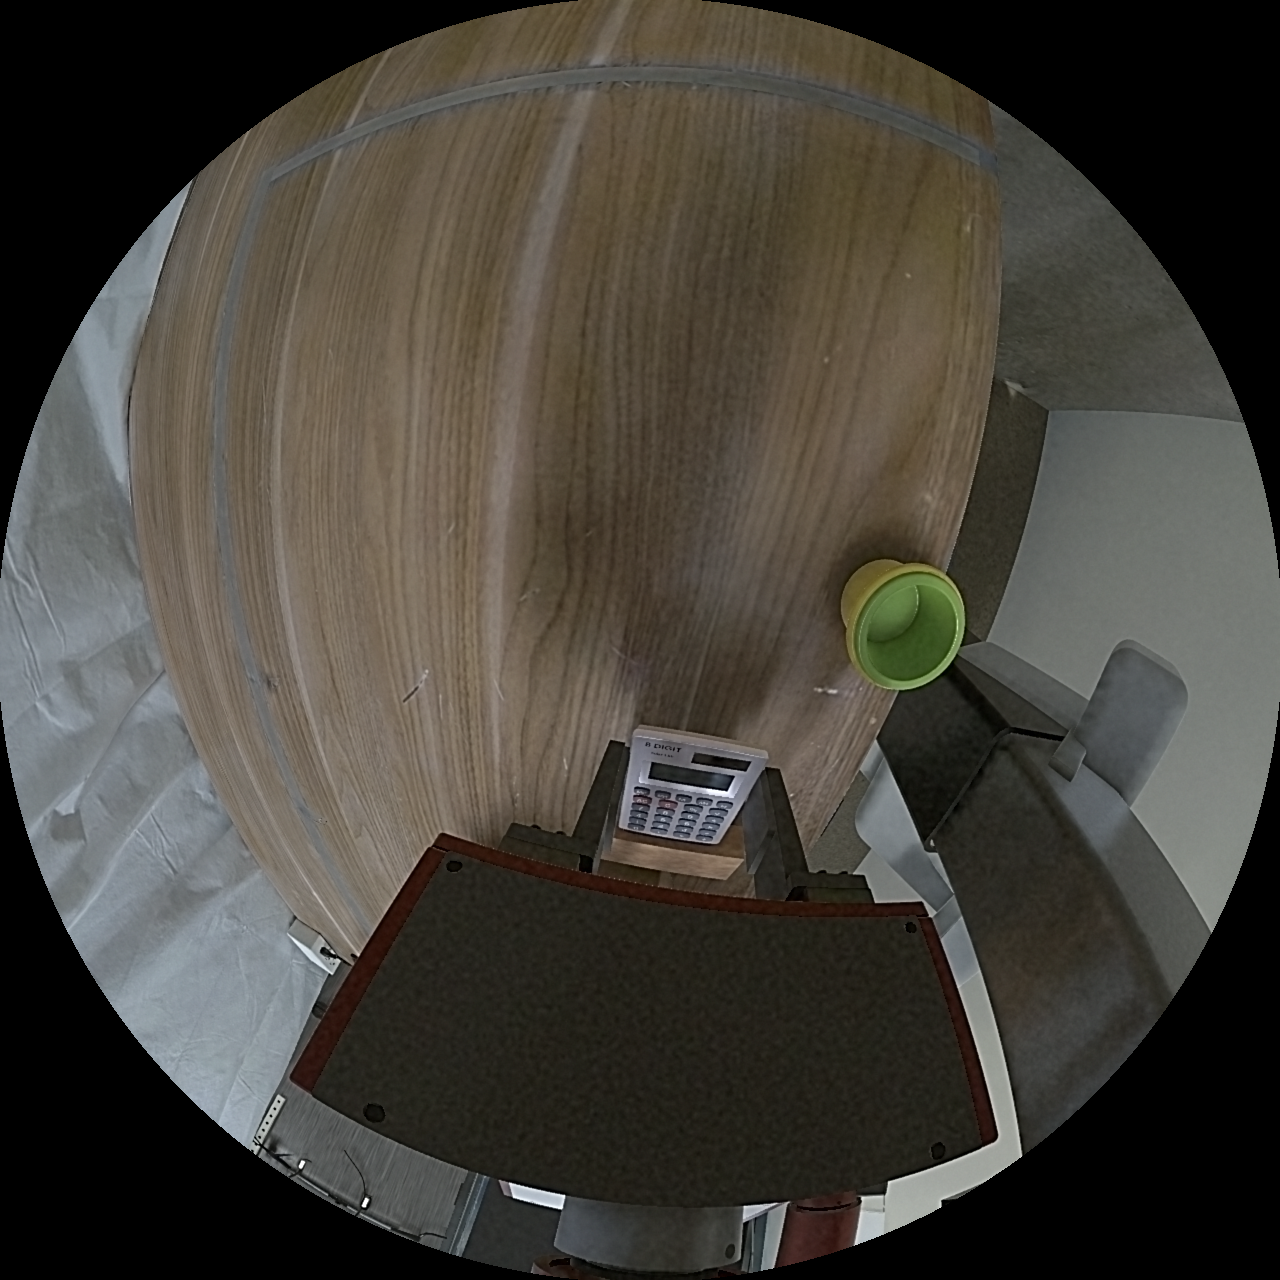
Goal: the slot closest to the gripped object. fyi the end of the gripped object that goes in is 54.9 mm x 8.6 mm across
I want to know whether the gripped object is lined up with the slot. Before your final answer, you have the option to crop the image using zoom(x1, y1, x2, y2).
zoom(560, 710, 760, 910)
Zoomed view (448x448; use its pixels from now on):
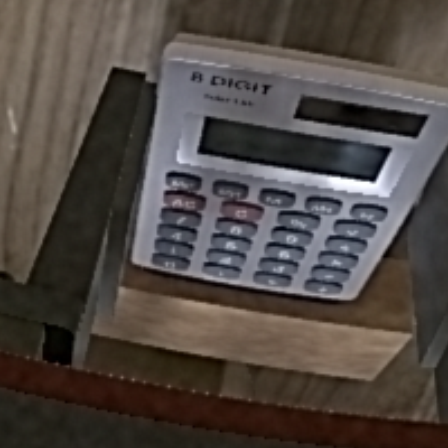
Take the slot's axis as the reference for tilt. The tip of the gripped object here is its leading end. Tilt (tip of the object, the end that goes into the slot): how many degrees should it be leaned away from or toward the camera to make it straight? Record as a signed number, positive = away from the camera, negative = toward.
4°
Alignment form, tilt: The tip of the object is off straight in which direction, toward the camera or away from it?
The tip is off straight by 4° toward the camera.
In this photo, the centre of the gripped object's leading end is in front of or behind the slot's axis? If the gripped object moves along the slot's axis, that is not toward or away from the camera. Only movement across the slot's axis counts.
in front
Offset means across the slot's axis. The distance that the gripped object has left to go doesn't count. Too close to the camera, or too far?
Too close.
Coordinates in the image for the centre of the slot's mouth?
(244, 272)
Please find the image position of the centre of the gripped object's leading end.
(243, 275)
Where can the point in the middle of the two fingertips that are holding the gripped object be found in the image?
(290, 162)
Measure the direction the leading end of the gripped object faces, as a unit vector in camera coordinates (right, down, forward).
[-0.10, 0.75, 0.65]
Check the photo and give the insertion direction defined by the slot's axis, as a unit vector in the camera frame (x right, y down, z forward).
[-0.07, 0.72, 0.69]
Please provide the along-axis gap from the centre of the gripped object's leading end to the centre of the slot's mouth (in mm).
8 mm
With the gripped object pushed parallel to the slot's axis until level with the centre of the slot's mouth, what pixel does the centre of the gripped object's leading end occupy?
(239, 286)
